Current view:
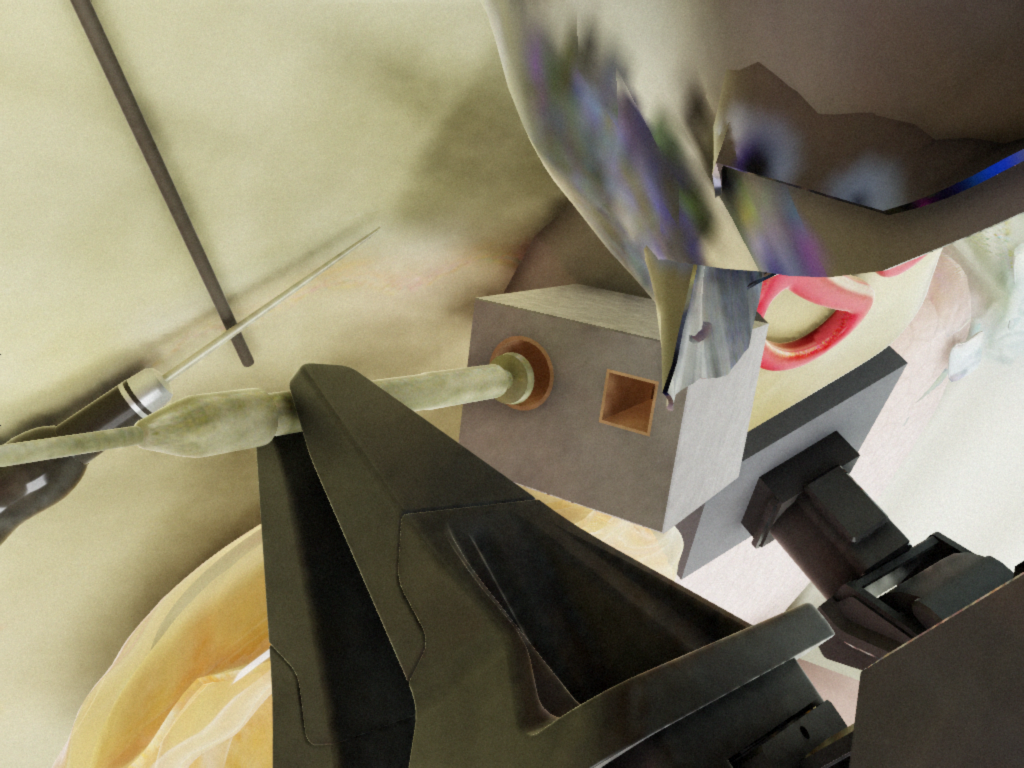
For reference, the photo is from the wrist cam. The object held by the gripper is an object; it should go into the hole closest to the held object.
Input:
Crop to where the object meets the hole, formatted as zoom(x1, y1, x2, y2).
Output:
zoom(400, 240, 640, 480)
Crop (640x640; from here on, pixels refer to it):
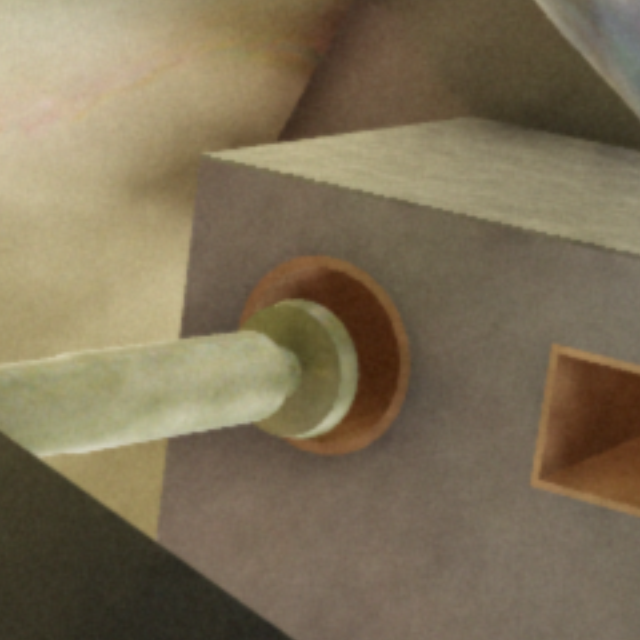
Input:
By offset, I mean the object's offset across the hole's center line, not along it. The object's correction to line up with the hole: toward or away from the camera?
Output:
Away
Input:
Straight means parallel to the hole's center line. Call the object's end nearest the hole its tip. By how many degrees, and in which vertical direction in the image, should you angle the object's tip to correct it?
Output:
4° up
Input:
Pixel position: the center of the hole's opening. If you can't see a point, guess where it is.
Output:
(321, 355)
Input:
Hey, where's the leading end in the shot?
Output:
(310, 366)
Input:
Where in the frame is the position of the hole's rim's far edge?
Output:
(250, 376)
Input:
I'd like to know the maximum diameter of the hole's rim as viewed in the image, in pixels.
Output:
179 px
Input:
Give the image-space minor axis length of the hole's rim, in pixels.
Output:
151 px
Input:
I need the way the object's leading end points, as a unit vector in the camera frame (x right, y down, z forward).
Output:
[0.53, -0.09, 0.84]
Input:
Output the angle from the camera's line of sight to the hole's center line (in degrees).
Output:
32 degrees
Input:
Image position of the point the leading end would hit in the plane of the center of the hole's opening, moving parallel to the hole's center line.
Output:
(345, 356)
